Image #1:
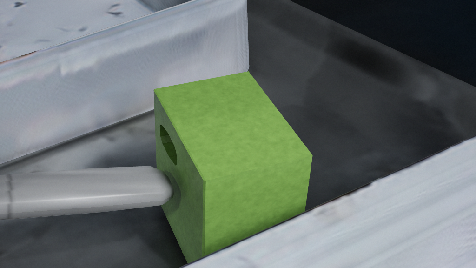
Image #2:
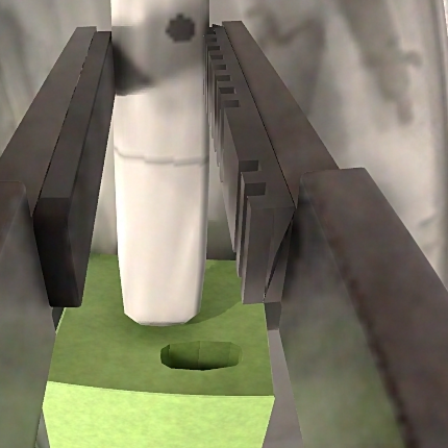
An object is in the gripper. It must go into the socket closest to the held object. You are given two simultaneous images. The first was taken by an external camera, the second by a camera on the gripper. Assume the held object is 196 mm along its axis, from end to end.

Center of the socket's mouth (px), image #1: (168, 144)
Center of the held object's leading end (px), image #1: (170, 184)
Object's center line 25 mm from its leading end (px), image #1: (104, 189)
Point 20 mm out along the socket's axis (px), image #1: (116, 155)
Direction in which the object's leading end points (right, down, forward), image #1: [0.90, -0.04, 0.44]
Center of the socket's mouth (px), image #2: (201, 355)
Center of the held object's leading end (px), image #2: (162, 319)
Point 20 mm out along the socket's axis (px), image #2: (207, 297)
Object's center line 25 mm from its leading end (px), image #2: (162, 258)
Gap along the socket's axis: 3.0 mm
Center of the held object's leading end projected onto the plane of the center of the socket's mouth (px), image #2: (161, 327)
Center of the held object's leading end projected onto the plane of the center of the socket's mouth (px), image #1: (177, 182)

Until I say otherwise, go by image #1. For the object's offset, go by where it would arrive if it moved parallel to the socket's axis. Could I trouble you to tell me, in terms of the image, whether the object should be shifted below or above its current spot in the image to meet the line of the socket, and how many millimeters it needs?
Above, 14.7 mm

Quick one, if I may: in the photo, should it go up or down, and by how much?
Up, 14.7 mm

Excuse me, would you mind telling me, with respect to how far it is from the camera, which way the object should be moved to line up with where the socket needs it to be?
Farther from the camera

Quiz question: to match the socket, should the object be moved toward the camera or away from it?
Away from it

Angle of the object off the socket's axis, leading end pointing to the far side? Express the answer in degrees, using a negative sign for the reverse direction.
7.5

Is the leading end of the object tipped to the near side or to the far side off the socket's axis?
Far side

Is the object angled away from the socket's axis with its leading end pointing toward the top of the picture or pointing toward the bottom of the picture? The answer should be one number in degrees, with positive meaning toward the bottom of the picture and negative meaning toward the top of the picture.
8.8

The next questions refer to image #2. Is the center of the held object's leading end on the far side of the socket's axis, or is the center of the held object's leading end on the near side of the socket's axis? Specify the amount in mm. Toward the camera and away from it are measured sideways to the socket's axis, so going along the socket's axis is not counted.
Far side, 10.0 mm

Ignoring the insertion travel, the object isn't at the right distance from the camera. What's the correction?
Bring it closer to the camera.

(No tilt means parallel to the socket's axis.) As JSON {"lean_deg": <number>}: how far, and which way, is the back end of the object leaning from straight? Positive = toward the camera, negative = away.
{"lean_deg": 11.5}

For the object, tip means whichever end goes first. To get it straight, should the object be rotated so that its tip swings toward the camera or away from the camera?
Toward the camera
